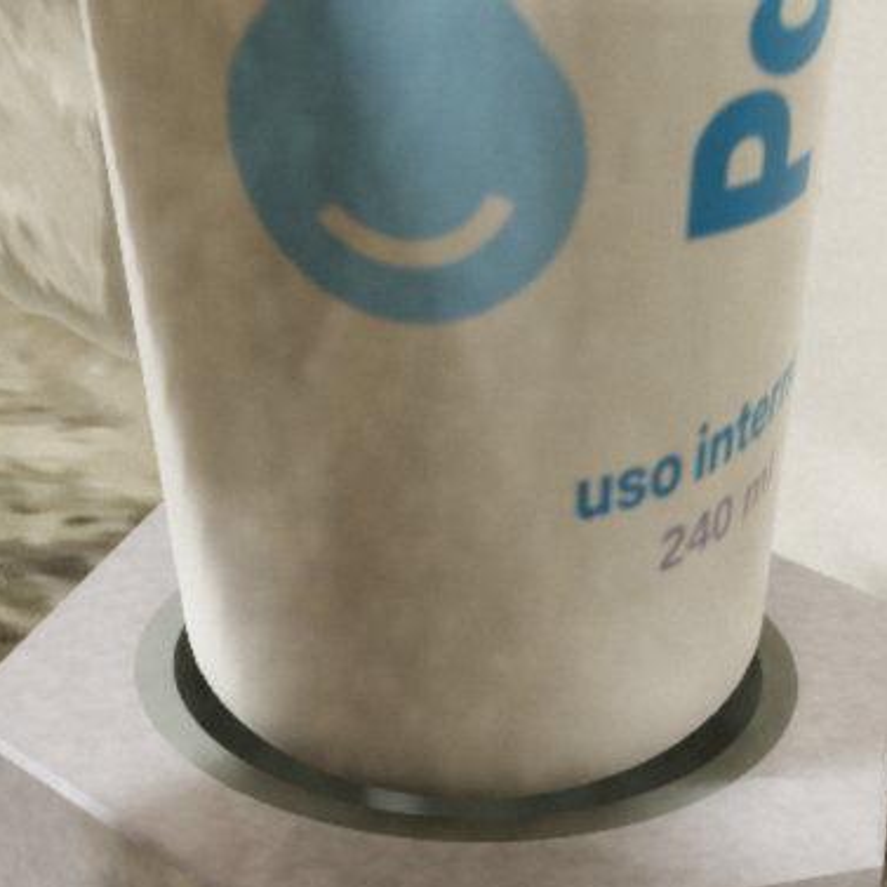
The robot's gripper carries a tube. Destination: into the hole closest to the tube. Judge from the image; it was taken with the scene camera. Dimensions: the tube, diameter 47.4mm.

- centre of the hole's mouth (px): (474, 652)
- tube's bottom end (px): (479, 585)
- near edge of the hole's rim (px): (468, 818)
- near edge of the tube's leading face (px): (475, 799)
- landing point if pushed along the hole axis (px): (477, 653)
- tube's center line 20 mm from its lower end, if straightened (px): (487, 356)
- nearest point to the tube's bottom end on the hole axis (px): (477, 584)
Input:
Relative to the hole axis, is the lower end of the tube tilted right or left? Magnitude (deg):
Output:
2.1° right
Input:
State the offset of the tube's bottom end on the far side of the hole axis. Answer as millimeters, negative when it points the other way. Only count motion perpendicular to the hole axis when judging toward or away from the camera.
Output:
-0.1
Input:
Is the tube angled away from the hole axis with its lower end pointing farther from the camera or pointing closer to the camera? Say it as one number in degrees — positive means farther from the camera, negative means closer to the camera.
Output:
14.4
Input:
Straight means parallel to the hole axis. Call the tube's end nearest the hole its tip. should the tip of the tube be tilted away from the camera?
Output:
no
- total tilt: 14.6°
